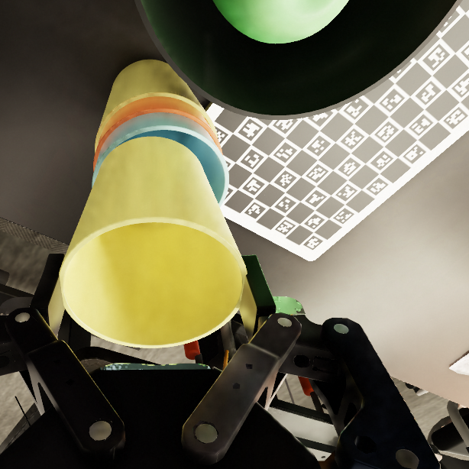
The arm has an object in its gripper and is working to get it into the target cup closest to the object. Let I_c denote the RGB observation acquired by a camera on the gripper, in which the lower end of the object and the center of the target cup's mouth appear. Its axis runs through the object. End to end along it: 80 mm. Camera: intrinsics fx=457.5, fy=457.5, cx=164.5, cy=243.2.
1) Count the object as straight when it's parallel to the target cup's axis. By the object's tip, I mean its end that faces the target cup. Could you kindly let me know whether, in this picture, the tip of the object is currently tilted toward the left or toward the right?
The tip is tilted toward the right.
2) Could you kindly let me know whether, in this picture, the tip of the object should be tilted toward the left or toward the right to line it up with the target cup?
The tip should be tilted toward the left.
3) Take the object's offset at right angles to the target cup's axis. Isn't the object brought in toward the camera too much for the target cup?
Yes
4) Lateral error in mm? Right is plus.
-5 mm
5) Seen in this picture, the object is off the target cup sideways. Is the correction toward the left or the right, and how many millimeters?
Toward the right, 5 mm
